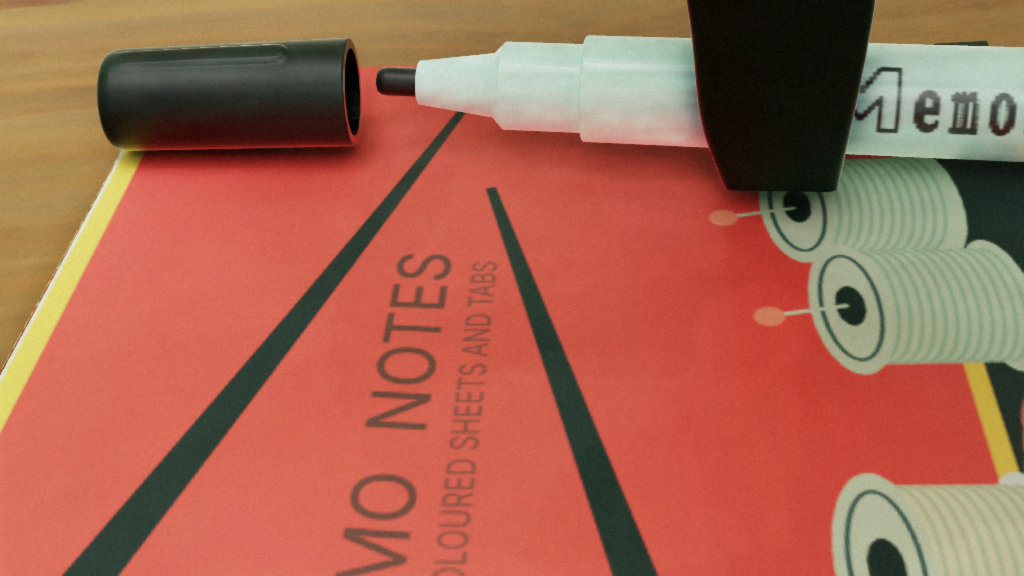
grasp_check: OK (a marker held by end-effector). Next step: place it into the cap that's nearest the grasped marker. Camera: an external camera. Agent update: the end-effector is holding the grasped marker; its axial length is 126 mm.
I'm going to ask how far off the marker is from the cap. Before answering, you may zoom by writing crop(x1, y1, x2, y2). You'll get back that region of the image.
crop(310, 0, 580, 270)
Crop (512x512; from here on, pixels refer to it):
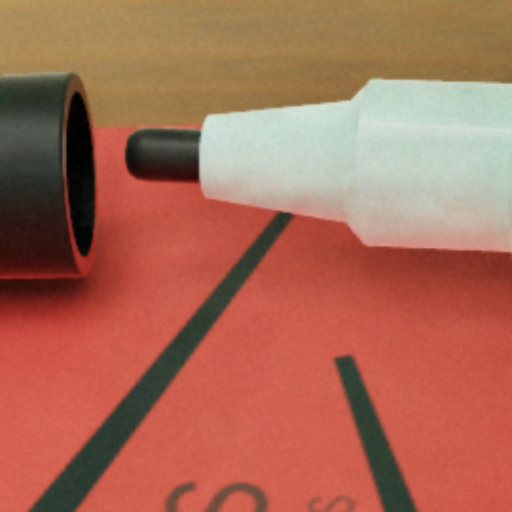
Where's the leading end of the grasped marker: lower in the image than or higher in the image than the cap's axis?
Higher
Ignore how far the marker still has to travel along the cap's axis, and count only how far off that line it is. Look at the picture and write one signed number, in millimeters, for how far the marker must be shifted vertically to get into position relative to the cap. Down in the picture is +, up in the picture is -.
+1.4 mm
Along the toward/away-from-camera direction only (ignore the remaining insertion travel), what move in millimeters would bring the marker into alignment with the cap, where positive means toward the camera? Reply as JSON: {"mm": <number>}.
{"mm": -1.3}
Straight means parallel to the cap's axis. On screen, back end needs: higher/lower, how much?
Higher, 4°
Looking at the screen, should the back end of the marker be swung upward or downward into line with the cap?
upward
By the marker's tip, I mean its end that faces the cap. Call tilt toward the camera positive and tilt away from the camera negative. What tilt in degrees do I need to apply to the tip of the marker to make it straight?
+5°
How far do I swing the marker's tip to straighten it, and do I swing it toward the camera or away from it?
5°, toward the camera
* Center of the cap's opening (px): [80, 174]
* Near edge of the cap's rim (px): [66, 175]
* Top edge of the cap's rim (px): [76, 90]
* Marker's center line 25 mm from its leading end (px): [465, 166]
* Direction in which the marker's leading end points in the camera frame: [-0.99, -0.06, 0.16]
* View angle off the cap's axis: 80°
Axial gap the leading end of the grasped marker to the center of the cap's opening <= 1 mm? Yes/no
No
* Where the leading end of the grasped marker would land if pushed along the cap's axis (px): [76, 155]
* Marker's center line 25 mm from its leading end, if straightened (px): [468, 142]
